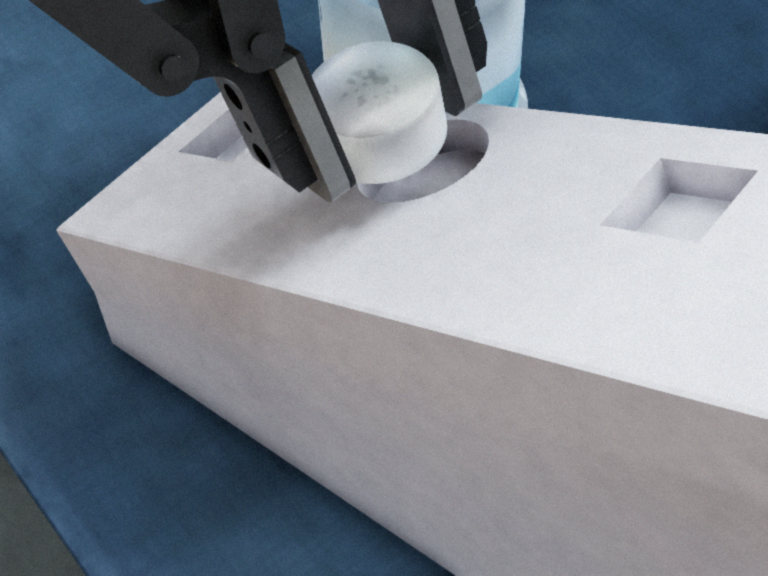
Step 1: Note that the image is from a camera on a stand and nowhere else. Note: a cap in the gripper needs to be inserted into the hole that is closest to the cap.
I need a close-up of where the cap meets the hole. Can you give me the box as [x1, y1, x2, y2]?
[270, 0, 630, 360]
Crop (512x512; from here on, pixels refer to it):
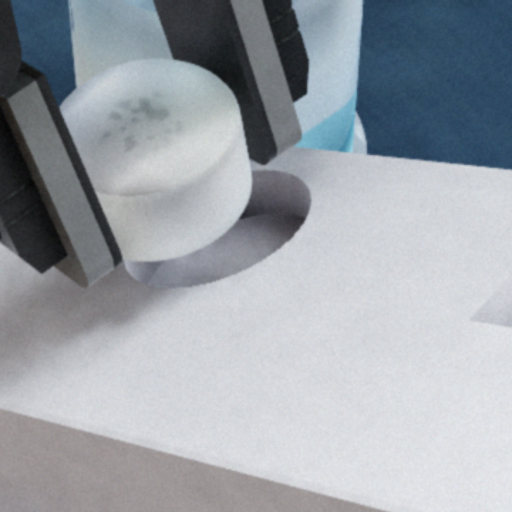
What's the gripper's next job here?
Tilt the cap's tail end 7.2 deg left and 18.5 deg away from the camera, pivoting on its leading end. Shift the cap 6 mm right and 3 mm away from the camera. Then push it straight in.
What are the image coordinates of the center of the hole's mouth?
(216, 227)
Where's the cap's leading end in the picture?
(158, 191)
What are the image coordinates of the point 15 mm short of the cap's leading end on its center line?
(142, 123)
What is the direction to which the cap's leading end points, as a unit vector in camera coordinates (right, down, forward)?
[0.16, 0.60, 0.78]
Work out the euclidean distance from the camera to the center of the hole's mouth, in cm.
32.4 cm
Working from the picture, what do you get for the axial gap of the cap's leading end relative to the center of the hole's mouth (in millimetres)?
12 mm
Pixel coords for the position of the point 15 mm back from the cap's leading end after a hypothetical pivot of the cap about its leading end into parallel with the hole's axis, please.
(124, 111)
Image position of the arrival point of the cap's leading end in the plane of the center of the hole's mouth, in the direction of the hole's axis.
(183, 250)
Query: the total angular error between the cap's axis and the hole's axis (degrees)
19.8 deg
